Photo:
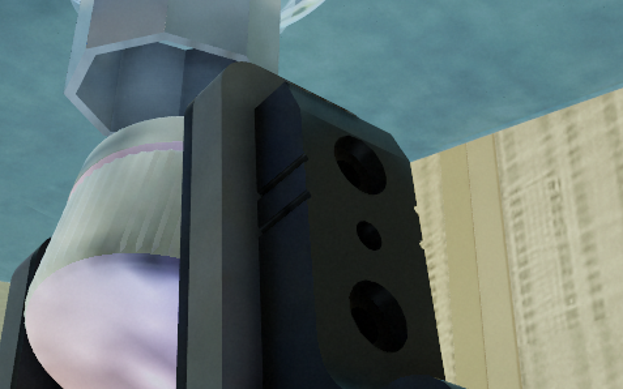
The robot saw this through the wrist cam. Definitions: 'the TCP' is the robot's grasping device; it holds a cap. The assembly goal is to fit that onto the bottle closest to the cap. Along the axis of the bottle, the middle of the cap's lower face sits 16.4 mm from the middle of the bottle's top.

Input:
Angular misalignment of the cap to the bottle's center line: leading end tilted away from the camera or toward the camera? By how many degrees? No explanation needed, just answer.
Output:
15° away
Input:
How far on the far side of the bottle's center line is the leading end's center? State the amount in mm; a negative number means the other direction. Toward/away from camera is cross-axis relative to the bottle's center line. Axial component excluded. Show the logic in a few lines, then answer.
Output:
Leading end at [209, 219], bottle at [170, 98]
Gap along the axis ≈ 16.4 mm
Pushed straight on, it lands at [218, 105]
Its miss has a component of 2.7 px away from the camera
Scale that way ≈ 4.37 px/mm
Offset = 2.7 / 4.37 = 0.6 mm
Answer: 0.6
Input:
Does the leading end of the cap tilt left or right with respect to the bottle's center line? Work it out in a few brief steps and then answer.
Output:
Leading end at [209, 219]
20 mm back along its center line: [166, 356]
If it were straight, that would be at [196, 384]
The difference has a component of 32.5 px left
At about 9.49 px/mm, that's 32.5 / 9.49 = 3.4 mm
Its tail end leans asin(3.4 / 20) = 10° that way, so its leading end points right
Answer: Right
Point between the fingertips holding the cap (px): [187, 239]
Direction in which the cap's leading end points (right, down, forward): [0.14, -0.61, 0.78]
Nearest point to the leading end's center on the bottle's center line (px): [158, 212]
